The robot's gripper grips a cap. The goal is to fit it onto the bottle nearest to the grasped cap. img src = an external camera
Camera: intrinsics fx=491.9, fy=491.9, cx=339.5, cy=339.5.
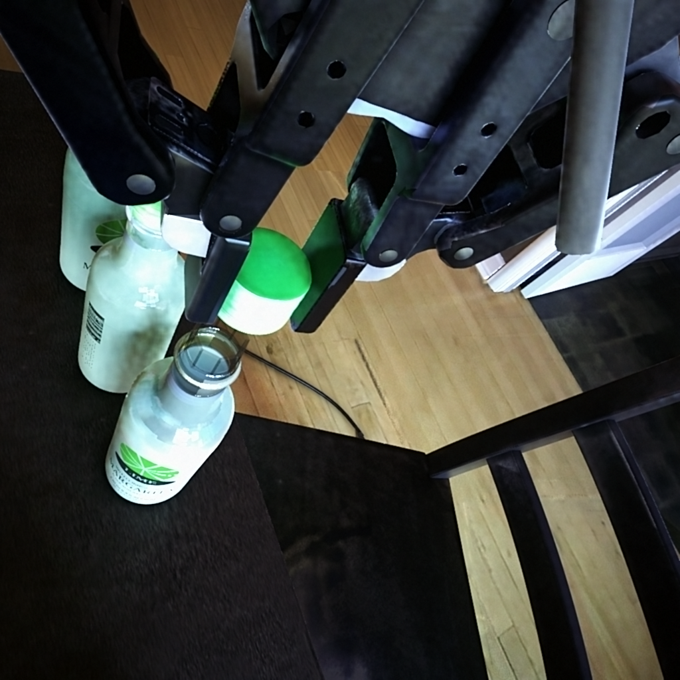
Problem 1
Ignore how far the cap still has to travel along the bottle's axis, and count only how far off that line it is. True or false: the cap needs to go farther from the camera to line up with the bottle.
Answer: True
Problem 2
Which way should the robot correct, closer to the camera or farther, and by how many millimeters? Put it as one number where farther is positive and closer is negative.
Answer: +4.3 mm
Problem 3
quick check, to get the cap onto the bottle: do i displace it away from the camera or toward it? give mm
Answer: away from the camera, 4.3 mm
